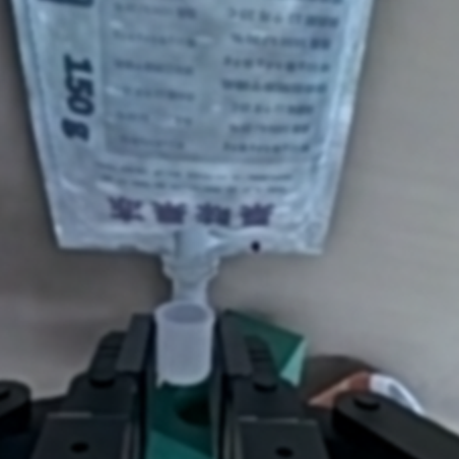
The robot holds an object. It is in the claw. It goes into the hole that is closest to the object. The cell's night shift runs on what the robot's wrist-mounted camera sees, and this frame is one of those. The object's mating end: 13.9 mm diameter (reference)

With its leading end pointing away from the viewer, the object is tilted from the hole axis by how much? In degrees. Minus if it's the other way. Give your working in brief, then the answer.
If it were straight, the object would be seen about 46° from end-on
It's seen about 59° from end-on
Its tail end leans 59 - 46 = 13° away from the viewer, so its leading end points toward the viewer
=> -13
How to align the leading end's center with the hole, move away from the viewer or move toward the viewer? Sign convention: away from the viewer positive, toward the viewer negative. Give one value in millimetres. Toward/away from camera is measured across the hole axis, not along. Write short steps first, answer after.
Leading end at (182, 372), hole at (202, 403)
Gap along the axis ≈ 11.0 mm
Pushed straight in, it lands at (181, 403)
Its miss has a component of 0.8 px toward the viewer
Scale that way ≈ 2.78 px/mm
Offset = 0.8 / 2.78 = 0.3 mm
=> +0.3
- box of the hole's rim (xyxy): [171, 381, 232, 426]
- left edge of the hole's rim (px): (171, 401)
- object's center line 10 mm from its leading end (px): (183, 338)
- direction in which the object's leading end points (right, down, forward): [-0.04, 0.95, 0.32]
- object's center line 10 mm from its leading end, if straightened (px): (183, 343)
